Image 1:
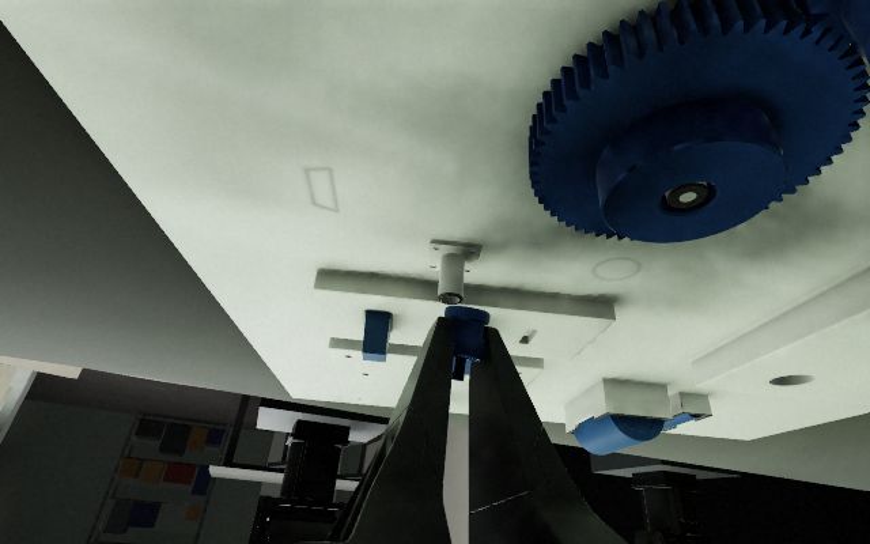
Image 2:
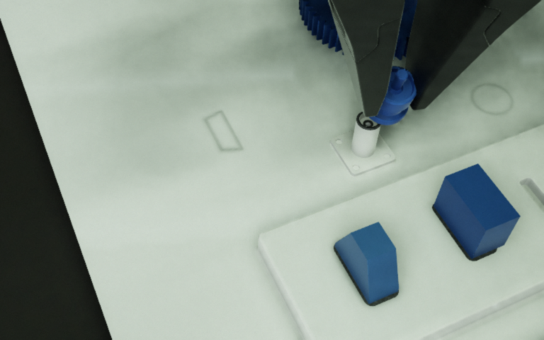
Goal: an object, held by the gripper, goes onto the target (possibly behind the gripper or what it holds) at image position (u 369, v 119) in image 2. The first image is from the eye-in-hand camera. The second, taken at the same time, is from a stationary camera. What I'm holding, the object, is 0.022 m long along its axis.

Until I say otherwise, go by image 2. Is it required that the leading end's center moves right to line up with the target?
No
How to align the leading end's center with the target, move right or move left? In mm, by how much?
4.1 mm left
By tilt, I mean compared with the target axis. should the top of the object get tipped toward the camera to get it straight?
no
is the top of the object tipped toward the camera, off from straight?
yes
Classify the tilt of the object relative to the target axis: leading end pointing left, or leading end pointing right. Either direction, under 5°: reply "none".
Left
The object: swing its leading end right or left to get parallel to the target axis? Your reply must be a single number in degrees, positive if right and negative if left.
7
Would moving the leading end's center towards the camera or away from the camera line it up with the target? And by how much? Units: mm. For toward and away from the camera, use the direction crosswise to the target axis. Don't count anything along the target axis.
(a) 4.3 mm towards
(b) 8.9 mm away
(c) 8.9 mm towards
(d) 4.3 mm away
a
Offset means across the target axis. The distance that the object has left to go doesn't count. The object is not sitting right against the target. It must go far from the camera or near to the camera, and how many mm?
Near to the camera, by 4.3 mm.
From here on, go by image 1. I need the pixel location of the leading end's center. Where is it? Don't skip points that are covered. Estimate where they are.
(467, 310)
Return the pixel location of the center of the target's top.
(450, 299)
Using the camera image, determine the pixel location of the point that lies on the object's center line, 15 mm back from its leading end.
(460, 357)
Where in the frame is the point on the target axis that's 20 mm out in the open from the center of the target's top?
(446, 358)
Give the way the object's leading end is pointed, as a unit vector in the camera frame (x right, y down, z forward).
[0.16, -0.96, 0.24]
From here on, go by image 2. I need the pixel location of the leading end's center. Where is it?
(385, 105)
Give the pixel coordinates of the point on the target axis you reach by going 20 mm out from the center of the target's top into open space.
(378, 77)
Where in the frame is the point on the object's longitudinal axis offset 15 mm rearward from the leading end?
(395, 84)
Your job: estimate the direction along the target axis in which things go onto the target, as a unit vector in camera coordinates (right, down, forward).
[-0.03, 0.59, 0.80]
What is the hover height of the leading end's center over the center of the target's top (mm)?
3.5
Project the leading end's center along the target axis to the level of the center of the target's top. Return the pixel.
(383, 112)
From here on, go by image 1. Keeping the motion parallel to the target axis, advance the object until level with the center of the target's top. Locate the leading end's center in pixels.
(468, 300)
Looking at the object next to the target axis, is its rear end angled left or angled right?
Left
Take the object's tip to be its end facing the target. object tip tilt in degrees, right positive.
6
